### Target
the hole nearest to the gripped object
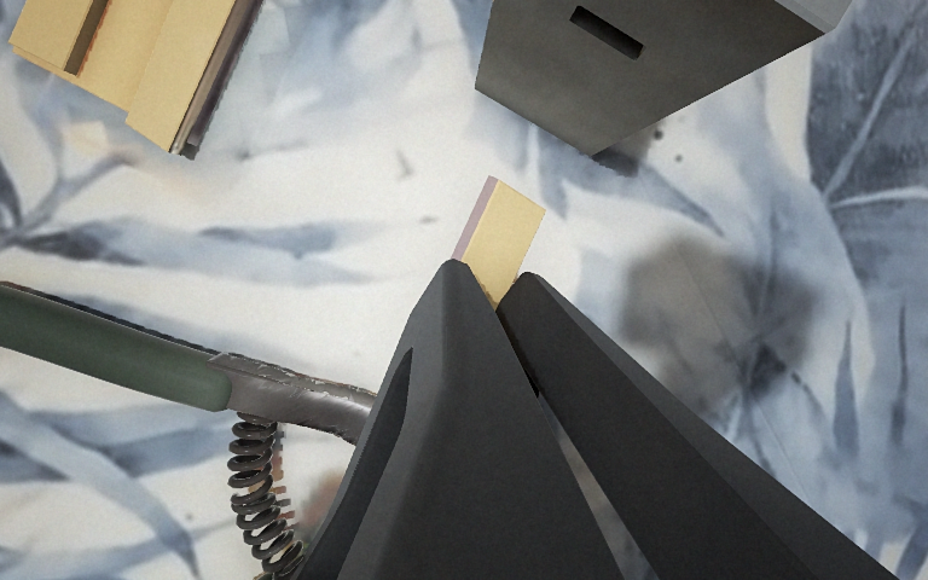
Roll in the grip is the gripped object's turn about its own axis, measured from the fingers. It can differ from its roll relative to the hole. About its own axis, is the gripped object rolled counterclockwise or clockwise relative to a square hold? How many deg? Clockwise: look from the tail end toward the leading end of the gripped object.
clockwise, 9°
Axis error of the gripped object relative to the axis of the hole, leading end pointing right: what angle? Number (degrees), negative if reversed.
-4
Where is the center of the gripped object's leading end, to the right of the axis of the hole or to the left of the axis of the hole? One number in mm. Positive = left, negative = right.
0
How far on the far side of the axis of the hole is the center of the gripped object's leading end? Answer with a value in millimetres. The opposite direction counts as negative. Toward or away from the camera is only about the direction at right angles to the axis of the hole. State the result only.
6
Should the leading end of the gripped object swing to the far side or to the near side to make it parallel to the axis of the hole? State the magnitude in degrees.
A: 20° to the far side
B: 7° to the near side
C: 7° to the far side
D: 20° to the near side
C
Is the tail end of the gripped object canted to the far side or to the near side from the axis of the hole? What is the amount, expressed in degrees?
far side, 7°
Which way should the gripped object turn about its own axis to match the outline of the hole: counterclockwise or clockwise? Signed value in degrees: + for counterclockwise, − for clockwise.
24
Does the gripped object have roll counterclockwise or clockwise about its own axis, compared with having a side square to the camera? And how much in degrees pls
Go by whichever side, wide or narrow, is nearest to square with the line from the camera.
clockwise, 30°
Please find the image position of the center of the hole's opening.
(607, 33)
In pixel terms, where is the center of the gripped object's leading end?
(520, 189)
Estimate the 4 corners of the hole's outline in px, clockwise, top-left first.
(578, 4), (649, 48), (635, 61), (568, 20)
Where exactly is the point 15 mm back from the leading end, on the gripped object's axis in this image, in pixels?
(479, 276)
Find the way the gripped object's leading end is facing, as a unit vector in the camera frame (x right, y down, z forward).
[0.41, -0.89, -0.20]
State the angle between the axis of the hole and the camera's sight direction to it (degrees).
63°
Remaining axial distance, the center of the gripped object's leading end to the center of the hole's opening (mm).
23 mm
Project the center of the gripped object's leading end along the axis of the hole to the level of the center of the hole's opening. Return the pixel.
(595, 53)
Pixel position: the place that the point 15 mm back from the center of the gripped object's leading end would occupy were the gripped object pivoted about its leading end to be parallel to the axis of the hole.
(473, 275)
